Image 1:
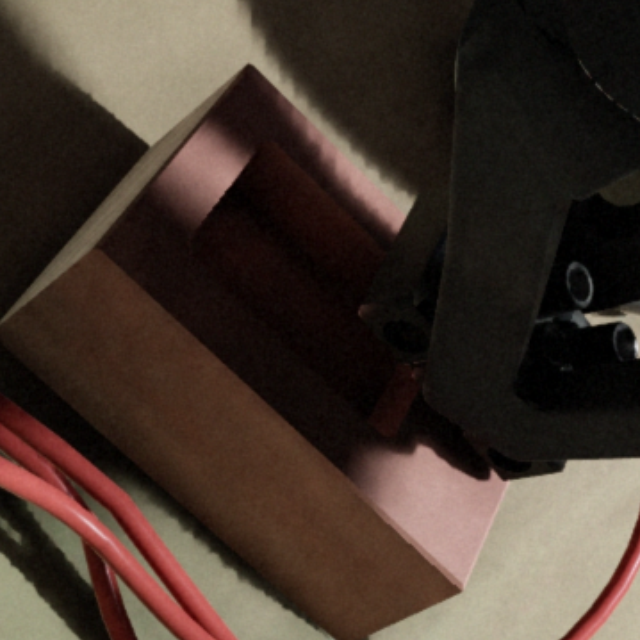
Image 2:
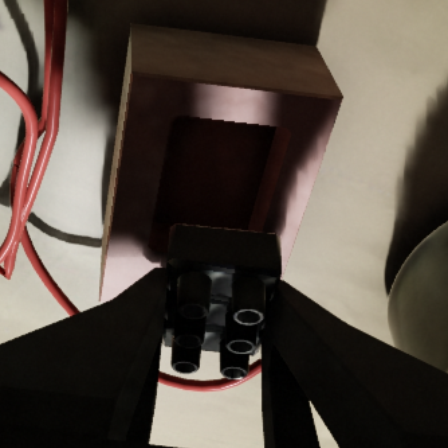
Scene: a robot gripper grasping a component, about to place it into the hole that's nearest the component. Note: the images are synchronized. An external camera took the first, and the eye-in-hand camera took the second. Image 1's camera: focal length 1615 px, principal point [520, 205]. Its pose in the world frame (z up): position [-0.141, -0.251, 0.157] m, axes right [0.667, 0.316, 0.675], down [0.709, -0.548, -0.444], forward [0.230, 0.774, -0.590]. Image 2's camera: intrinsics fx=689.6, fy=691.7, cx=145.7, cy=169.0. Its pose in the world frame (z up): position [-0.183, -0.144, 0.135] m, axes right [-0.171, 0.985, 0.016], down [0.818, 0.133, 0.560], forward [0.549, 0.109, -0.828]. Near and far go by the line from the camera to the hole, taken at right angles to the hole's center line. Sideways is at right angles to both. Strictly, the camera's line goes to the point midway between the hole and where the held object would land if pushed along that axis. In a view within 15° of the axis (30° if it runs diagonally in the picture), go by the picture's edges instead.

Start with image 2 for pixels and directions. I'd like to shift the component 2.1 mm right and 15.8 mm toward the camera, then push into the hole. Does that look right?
No. Swing the component's back end 9° right and 11° toward the camera, pivoting on its leading end. Roll it 6° clockwise, as seen from its back end. Then make that move, and guide it straight in.

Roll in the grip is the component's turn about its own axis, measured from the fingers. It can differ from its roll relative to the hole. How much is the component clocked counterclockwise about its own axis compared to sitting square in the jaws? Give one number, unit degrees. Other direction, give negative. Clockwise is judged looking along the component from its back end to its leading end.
0
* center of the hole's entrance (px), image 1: [328, 286]
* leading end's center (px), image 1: [457, 339]
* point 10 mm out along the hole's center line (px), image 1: [380, 250]
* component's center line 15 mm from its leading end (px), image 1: [556, 316]
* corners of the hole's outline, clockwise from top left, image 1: [268, 135], [455, 319], [391, 443], [182, 247]
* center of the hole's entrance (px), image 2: [215, 193]
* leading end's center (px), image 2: [217, 272]
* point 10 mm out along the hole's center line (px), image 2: [221, 224]
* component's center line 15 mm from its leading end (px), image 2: [215, 336]
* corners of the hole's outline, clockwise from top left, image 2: [172, 114], [292, 128], [253, 260], [147, 250]
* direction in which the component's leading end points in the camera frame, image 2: [0.10, -0.72, 0.68]
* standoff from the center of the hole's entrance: 5.8 mm
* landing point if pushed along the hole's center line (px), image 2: [214, 253]
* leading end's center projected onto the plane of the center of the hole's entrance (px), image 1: [427, 357]

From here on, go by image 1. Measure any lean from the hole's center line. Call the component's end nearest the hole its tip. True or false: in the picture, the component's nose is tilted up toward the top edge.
True
